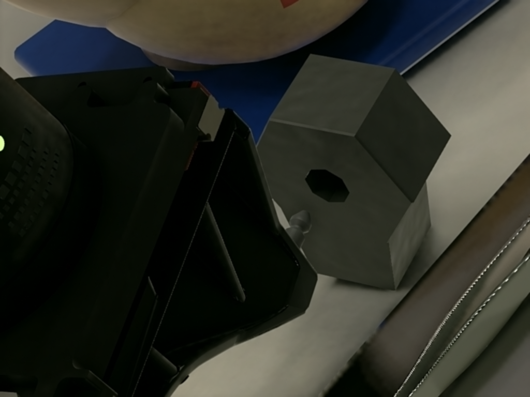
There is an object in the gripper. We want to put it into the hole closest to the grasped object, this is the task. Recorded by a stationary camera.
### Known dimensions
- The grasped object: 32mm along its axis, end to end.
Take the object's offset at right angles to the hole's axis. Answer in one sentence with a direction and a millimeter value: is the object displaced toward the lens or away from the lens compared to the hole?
It is displaced 3.4 mm away from the lens.

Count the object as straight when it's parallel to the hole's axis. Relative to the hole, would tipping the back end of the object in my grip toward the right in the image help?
No

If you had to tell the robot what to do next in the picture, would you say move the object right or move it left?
I'd say move it right.

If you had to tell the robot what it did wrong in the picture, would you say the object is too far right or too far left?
I'd say it's too far left.

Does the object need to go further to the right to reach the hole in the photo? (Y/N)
Y
